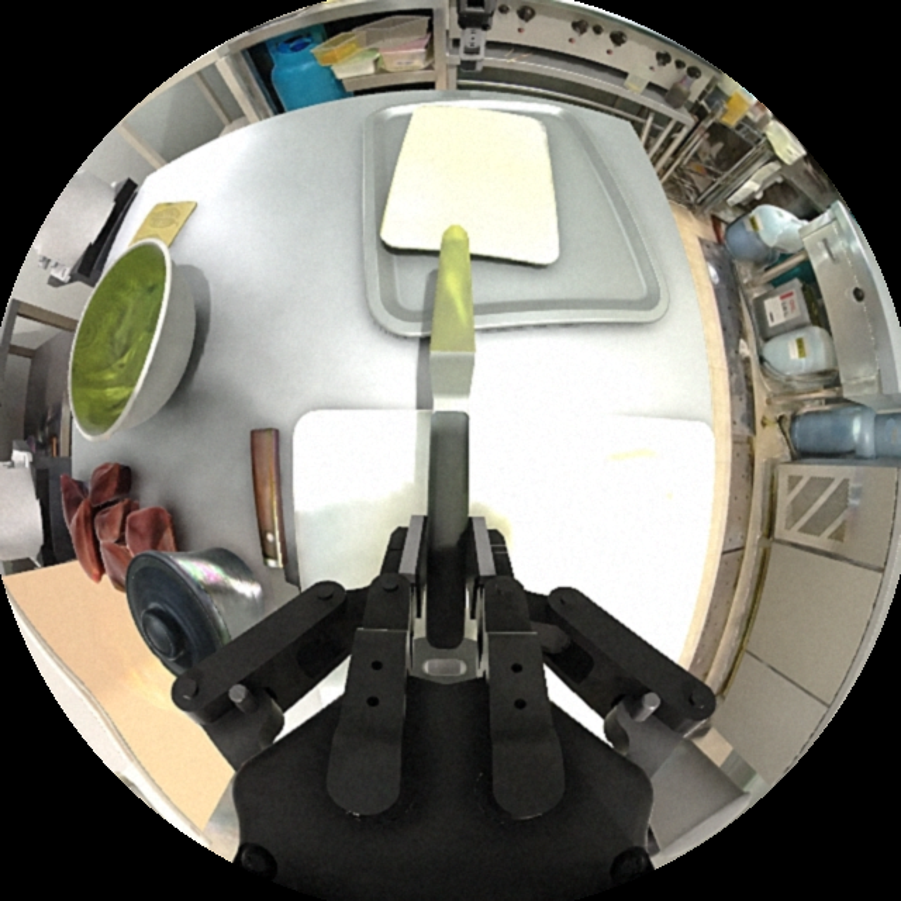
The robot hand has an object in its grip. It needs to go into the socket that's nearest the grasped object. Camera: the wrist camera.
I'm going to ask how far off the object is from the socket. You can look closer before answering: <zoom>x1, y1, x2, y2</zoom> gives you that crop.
<zoom>340, 520, 580, 760</zoom>
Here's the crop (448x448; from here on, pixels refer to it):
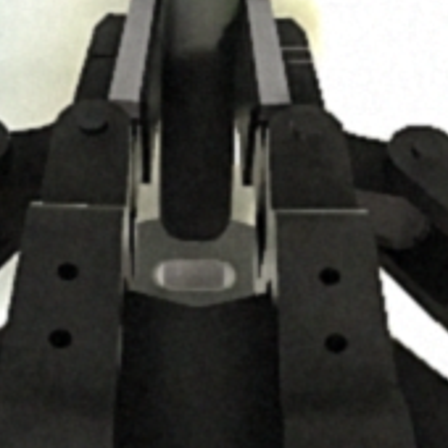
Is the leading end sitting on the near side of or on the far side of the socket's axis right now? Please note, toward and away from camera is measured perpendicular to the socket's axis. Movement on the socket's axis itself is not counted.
near side
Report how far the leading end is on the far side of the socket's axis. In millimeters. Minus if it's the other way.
-4.2
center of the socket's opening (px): [193, 274]
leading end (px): [194, 234]
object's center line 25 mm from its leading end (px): [196, 147]
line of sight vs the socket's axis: 51°
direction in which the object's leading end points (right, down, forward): [-0.02, 1.00, 0.01]
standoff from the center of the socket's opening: 16.5 mm
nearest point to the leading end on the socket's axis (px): [194, 225]
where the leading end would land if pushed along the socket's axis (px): [193, 284]
